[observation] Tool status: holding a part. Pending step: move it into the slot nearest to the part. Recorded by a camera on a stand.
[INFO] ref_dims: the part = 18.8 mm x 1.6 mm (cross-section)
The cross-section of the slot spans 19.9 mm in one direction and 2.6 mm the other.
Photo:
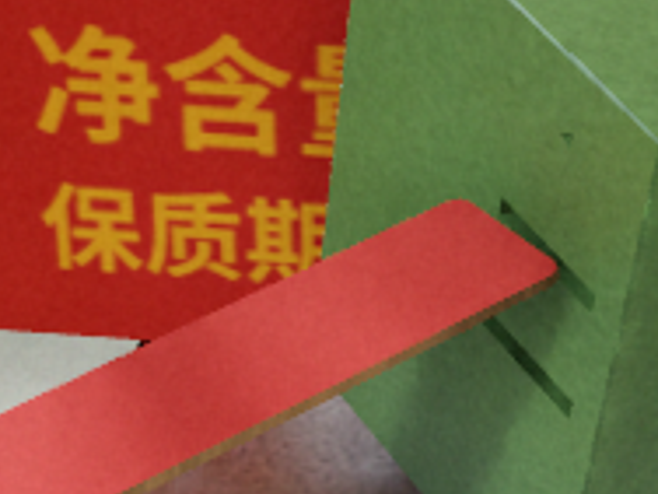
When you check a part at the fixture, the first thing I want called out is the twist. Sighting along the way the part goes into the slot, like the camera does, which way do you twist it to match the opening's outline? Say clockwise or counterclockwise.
clockwise
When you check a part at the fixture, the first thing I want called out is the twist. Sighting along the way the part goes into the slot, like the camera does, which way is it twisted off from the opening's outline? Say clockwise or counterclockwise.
counterclockwise
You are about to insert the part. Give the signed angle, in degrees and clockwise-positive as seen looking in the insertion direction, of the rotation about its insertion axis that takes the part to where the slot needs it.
+6°
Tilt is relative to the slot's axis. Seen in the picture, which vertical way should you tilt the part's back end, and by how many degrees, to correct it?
Up, 10°
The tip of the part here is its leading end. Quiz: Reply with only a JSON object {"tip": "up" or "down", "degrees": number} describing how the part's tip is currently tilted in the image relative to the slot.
{"tip": "up", "degrees": 10}
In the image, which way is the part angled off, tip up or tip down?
Tip up
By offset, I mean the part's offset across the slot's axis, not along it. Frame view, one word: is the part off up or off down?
up
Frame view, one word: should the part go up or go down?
down
